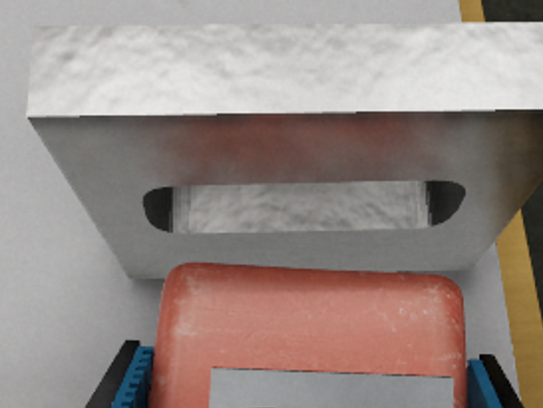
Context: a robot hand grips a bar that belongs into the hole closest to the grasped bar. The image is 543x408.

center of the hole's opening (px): (304, 209)
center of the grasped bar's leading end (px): (313, 277)
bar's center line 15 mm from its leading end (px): (310, 330)
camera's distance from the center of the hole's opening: 20.6 cm
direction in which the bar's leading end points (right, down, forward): [0.03, -0.92, 0.38]
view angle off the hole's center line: 68.0 degrees
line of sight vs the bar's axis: 68.4 degrees
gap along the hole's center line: 14.9 mm
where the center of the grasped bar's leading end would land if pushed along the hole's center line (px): (310, 225)
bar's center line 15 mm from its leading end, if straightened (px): (315, 331)
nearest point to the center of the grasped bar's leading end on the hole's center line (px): (306, 263)

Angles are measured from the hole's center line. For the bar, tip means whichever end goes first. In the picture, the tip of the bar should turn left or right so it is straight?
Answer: left

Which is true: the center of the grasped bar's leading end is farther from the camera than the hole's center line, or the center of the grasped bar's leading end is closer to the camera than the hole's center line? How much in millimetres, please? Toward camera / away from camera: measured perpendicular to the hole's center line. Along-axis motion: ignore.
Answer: 12.3 mm farther

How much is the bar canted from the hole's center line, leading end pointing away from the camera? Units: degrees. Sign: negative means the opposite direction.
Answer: 4.7

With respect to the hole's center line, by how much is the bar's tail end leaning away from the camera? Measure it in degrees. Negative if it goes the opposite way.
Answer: -4.7
